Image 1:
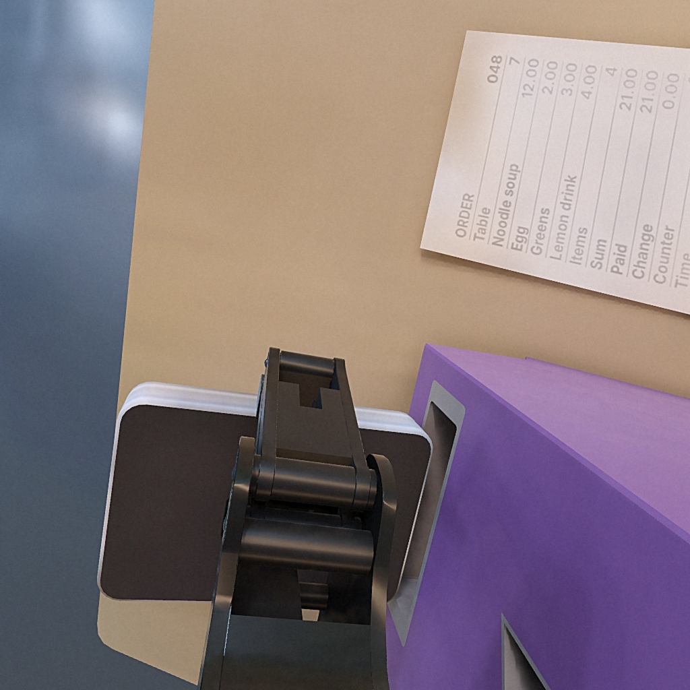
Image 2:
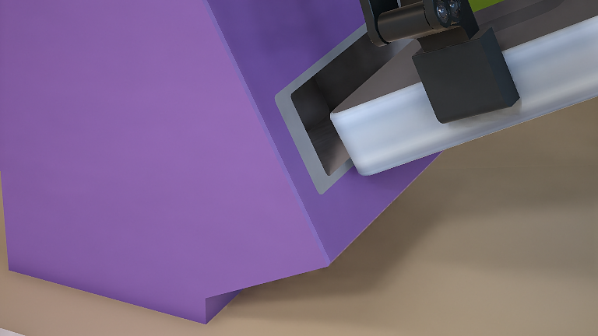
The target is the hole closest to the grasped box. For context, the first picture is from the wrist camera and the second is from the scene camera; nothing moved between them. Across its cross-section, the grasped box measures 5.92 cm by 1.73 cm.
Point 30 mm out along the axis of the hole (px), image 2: (465, 55)
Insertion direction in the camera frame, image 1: [0.96, 0.15, 0.21]

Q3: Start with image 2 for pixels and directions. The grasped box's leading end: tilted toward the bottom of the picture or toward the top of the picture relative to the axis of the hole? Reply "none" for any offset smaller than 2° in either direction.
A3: Down
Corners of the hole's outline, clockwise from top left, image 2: (289, 95), (401, 4), (434, 79), (327, 177)
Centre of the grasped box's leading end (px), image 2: (386, 104)
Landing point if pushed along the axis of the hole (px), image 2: (383, 105)

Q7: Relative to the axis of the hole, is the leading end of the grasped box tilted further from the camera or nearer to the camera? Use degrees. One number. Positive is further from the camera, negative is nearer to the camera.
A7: 1
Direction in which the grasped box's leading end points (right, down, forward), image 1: [0.95, 0.15, 0.26]
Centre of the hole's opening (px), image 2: (366, 86)
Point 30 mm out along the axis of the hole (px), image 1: (323, 501)
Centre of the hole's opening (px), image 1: (419, 509)

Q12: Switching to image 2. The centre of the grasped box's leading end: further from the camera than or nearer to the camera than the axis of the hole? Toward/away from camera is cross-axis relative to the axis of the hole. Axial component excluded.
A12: Further

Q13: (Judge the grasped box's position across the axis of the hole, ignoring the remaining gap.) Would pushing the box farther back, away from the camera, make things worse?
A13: Yes
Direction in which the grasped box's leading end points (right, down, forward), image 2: [-0.77, 0.28, 0.58]
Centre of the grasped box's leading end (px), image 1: (407, 508)
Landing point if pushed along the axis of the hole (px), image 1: (409, 509)
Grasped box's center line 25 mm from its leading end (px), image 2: (466, 75)
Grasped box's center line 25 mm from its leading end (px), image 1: (332, 503)

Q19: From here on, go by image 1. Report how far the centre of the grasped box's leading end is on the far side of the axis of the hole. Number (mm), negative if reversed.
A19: 8
